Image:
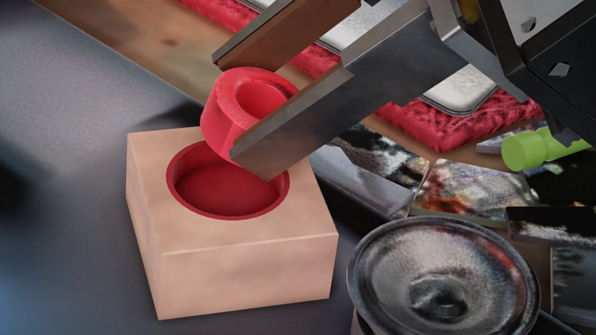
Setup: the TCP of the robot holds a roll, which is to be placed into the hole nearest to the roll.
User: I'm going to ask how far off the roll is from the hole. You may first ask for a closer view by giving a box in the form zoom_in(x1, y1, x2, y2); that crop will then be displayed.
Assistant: zoom_in(130, 40, 380, 290)
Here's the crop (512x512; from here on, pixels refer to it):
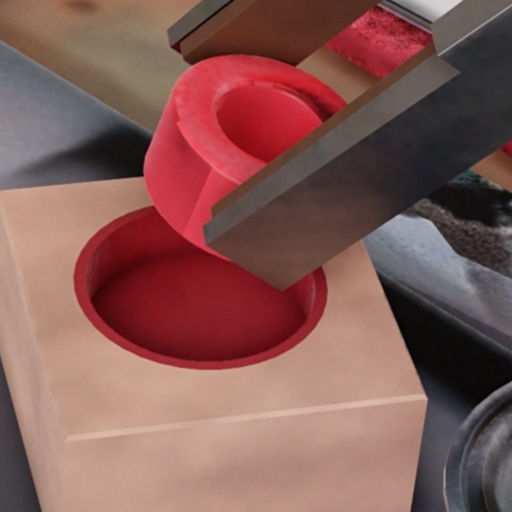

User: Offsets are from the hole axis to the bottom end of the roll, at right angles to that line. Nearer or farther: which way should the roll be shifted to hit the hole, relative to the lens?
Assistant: Nearer

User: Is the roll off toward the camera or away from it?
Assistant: away

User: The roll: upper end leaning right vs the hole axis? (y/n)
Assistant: yes

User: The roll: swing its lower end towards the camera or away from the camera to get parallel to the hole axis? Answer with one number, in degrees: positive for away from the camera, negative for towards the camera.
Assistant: -1

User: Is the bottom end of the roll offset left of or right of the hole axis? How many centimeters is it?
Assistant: right, 0.47 cm

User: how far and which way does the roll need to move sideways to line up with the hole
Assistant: 4.7 mm left
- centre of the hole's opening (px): (201, 283)
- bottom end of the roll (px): (240, 197)
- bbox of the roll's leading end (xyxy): [141, 125, 338, 271]
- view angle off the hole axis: 49°
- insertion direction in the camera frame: [-0.09, 0.75, 0.65]
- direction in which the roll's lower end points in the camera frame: [-0.33, 0.69, 0.64]
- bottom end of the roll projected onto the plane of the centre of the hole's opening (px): (236, 235)
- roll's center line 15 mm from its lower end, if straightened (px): (248, 118)
